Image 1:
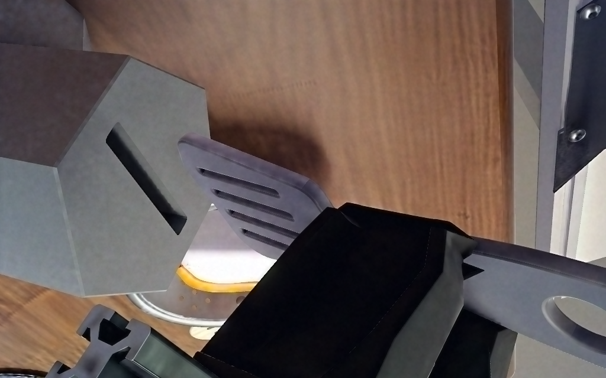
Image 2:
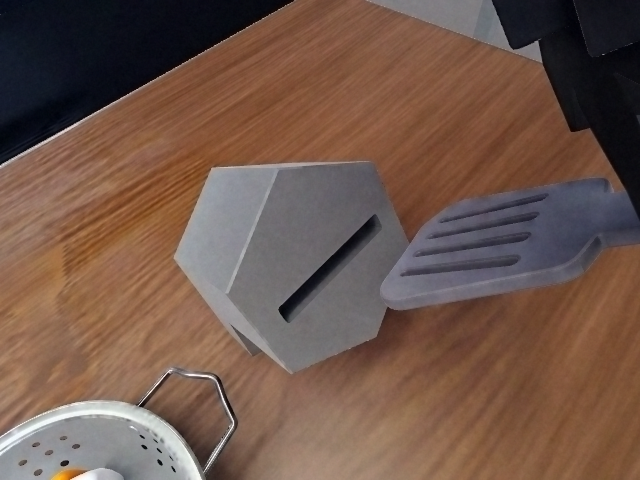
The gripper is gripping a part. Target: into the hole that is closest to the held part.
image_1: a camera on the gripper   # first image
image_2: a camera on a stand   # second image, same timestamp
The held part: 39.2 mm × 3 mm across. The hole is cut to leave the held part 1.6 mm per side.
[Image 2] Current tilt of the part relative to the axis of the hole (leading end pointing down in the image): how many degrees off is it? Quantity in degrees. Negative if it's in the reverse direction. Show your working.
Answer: Leading end at (406, 253)
30 mm back along its center line: (535, 231)
If it were straight, that would be at (534, 282)
The difference has a component of 49.7 px up in the image
At about 5.48 px/mm, that's 49.7 / 5.48 = 9.1 mm
Its tail end leans asin(9.1 / 30) = 18° that way, so its leading end points down in the image
Answer: 18

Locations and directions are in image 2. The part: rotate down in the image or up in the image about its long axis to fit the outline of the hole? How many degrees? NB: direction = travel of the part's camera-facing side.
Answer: Down, 4°

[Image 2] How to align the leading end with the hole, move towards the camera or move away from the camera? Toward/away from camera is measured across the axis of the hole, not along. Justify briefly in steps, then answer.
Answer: Image 2: leading end at (406, 253), hole at (334, 265)
Image 1: leading end at (209, 192), hole at (150, 183)
Let g be the gap along the axis, d the offset away from image 2's camera, and s the offset downward in image 2
s ≈ -8.3 mm
In image 2 it looks 15.8 mm out along the axis: 0.65 g + 0.76 d + 0.04 s = 15.8
In image 1 it looks 13.2 mm out along the axis: 0.8 g - 0.08 d + 0.59 s = 13.2
Solving: g = 22.8 mm, d = 1.7 mm
Answer: Towards

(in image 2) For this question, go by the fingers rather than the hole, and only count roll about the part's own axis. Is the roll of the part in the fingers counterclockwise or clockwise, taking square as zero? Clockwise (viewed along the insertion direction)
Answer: Clockwise

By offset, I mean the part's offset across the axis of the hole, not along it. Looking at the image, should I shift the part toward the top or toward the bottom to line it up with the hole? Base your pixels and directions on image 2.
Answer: Shift it toward the bottom of the image.

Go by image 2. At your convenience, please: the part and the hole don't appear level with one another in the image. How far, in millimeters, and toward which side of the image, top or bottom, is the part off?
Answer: Toward the top, 8.3 mm
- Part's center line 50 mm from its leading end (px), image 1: (384, 249)
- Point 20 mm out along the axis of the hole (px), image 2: (384, 282)
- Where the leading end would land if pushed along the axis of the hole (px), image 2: (346, 239)
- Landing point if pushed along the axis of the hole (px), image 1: (130, 177)
